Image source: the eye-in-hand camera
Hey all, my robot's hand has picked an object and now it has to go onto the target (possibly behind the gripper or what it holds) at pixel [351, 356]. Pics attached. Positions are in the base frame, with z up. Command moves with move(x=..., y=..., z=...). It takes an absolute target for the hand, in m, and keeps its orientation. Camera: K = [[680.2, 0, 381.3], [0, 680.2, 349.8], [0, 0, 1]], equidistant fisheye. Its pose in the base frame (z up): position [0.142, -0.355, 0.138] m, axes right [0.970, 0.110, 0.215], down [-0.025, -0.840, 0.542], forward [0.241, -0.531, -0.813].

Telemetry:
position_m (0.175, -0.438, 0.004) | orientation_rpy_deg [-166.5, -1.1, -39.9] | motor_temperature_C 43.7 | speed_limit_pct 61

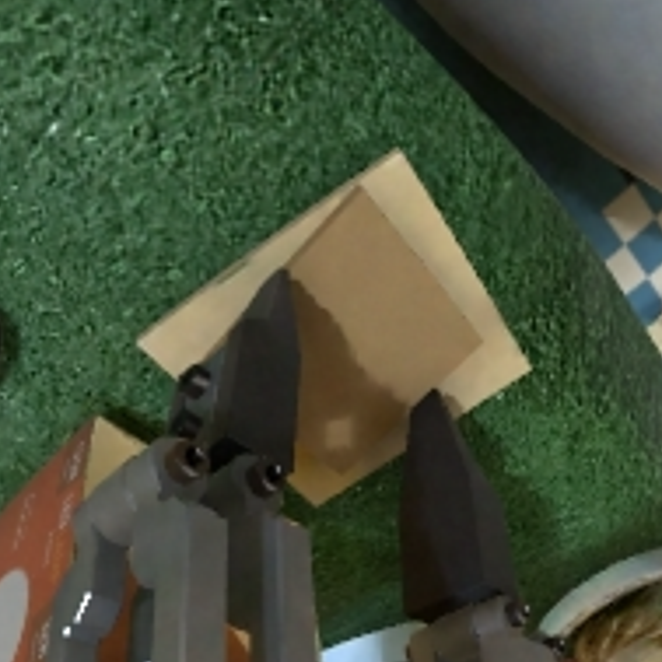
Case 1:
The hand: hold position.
move(x=0.175, y=-0.438, z=0.004)

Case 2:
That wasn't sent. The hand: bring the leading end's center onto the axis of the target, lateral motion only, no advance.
move(x=0.177, y=-0.443, z=0.004)
